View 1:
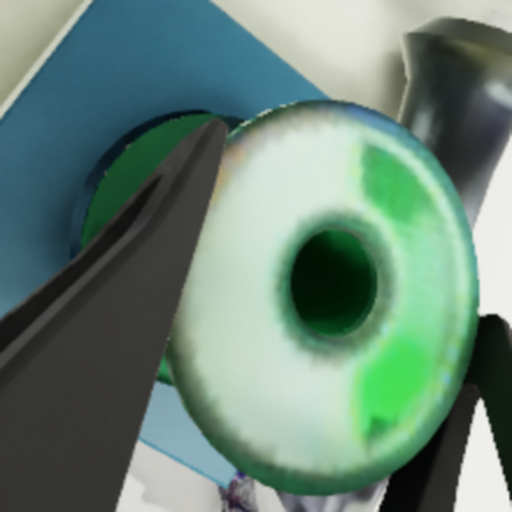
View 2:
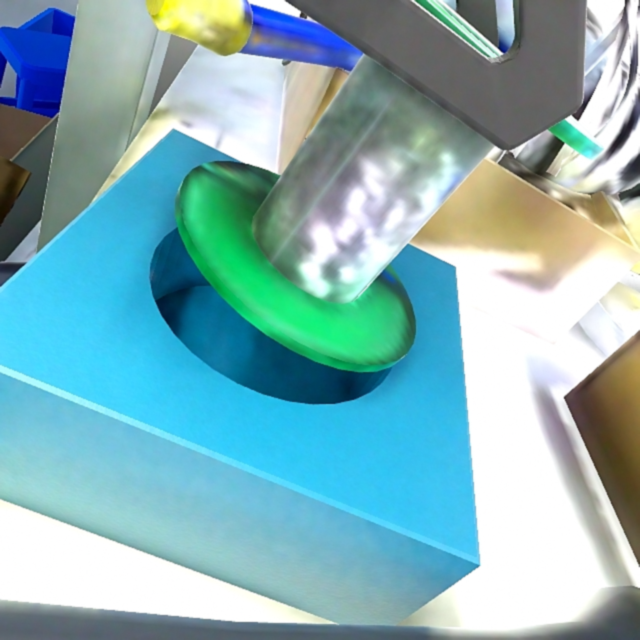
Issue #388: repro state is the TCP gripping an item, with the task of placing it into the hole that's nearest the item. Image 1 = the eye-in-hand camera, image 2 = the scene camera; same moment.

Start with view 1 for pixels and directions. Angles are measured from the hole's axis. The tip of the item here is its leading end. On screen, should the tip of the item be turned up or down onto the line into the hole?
up

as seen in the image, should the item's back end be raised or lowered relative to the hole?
it should be lowered.

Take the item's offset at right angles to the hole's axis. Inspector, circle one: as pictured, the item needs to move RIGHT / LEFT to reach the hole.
Left

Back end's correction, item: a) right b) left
b

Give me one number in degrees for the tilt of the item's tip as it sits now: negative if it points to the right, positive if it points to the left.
+3°
